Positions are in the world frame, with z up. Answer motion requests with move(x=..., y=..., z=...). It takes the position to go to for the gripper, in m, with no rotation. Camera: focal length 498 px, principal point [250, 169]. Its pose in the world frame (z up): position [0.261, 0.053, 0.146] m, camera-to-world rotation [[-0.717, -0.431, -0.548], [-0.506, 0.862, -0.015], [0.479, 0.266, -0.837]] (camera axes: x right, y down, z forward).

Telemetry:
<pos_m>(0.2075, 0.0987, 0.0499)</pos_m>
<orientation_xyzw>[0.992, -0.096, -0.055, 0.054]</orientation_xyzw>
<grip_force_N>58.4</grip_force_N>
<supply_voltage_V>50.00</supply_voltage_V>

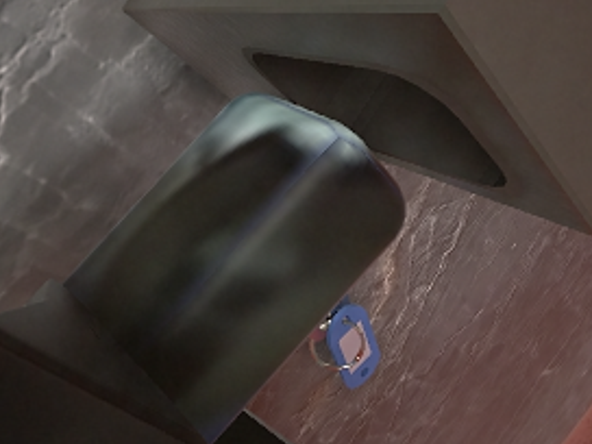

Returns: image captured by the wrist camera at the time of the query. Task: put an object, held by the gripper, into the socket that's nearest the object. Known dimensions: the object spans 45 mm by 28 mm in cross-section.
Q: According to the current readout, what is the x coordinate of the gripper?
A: 0.2075 m
